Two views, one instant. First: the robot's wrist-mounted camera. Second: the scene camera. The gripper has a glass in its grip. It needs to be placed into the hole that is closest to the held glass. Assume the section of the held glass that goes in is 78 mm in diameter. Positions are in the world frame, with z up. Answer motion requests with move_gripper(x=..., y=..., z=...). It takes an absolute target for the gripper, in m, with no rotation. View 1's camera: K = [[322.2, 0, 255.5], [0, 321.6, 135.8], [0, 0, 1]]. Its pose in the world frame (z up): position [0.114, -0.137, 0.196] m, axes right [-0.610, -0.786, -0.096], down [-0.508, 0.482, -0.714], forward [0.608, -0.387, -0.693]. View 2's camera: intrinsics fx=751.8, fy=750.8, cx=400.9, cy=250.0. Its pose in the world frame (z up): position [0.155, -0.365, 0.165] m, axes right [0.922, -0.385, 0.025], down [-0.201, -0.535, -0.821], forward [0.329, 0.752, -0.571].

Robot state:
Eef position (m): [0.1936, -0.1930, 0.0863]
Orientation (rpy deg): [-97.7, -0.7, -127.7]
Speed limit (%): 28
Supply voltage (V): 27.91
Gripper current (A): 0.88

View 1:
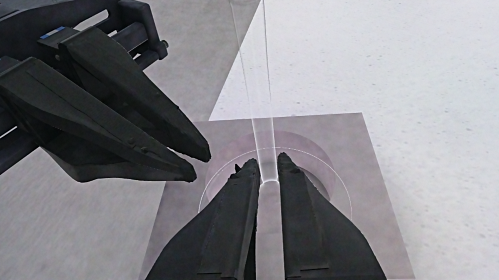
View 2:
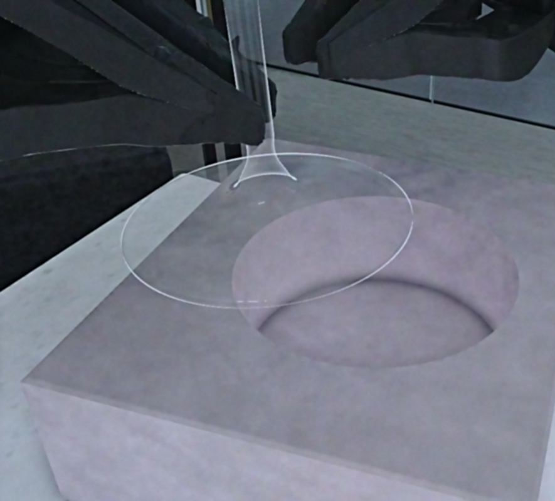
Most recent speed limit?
28%

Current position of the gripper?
[0.1936, -0.1930, 0.0863]

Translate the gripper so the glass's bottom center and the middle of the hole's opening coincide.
move_gripper(x=0.2183, y=-0.2097, z=0.0761)
